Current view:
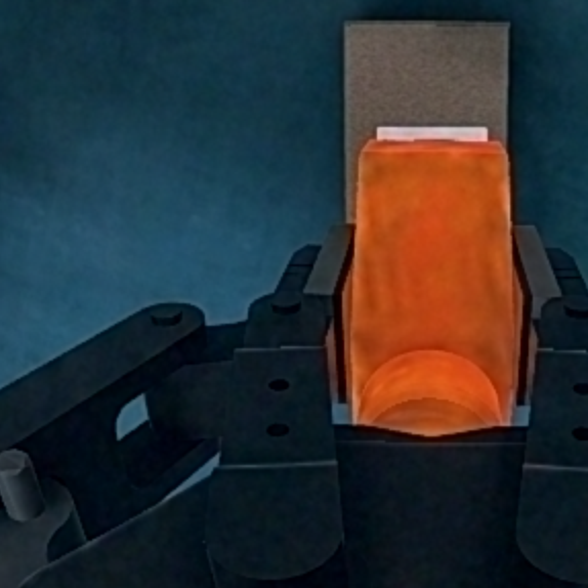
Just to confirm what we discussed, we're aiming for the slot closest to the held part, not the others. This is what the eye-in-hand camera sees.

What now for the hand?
Shift the held part 0.5 mm left and 8.0 mm toward the bottom of the picture. Then guide it straight in.

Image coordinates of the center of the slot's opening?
[431, 237]

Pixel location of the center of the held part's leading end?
[433, 271]

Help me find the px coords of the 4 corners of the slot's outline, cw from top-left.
[382, 138], [481, 139], [478, 328], [385, 328]

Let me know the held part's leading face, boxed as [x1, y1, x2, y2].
[368, 139, 499, 390]

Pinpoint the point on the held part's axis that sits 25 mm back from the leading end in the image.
[432, 308]

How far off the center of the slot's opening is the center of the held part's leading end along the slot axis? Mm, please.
Hard to tell when looking along the axis: roughly 49 to 73 mm. A side view would settle it.

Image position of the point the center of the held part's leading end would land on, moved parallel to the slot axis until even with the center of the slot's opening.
[433, 212]
